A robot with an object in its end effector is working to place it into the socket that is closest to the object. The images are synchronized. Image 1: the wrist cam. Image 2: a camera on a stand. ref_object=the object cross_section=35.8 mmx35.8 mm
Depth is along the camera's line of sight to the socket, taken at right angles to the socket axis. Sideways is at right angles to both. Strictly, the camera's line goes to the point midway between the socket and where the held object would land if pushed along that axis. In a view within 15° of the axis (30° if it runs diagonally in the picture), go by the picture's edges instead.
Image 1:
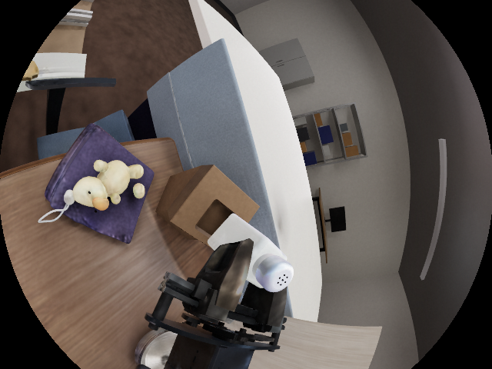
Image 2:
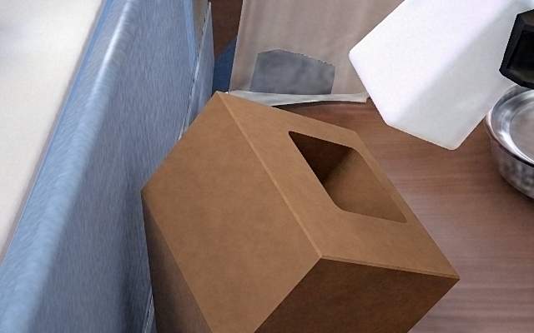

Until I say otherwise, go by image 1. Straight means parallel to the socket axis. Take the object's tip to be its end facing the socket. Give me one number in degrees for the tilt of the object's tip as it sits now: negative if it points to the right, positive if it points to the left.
-3°
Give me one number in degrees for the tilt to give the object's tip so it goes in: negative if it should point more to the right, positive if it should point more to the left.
+3°
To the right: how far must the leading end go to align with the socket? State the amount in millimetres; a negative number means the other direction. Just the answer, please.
-3
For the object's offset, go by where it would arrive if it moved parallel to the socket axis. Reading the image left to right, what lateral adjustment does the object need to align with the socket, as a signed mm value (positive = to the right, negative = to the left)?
-3 mm
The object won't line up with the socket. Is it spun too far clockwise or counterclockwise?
It's spun 6° too far clockwise.
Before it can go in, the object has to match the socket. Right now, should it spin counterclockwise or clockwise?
counterclockwise
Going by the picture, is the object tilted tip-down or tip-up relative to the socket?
tip-down
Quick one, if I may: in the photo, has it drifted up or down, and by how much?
Down, 6 mm
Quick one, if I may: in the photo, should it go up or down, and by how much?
Up, 6 mm
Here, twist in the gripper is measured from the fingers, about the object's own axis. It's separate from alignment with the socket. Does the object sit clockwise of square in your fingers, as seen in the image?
Yes
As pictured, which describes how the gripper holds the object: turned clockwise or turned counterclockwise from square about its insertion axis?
It's held turned clockwise from square.
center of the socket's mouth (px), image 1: (218, 222)
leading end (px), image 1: (231, 237)
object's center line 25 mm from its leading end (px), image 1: (243, 248)
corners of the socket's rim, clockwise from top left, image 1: (215, 197), (240, 217), (220, 245), (193, 227)
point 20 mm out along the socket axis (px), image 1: (225, 228)
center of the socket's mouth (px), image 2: (348, 177)
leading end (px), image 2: (398, 104)
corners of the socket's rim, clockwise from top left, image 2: (285, 129), (356, 149), (410, 224), (338, 209)
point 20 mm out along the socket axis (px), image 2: (385, 134)
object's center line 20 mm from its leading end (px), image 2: (439, 62)
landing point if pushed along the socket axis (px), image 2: (345, 166)
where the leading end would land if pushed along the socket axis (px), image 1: (220, 227)
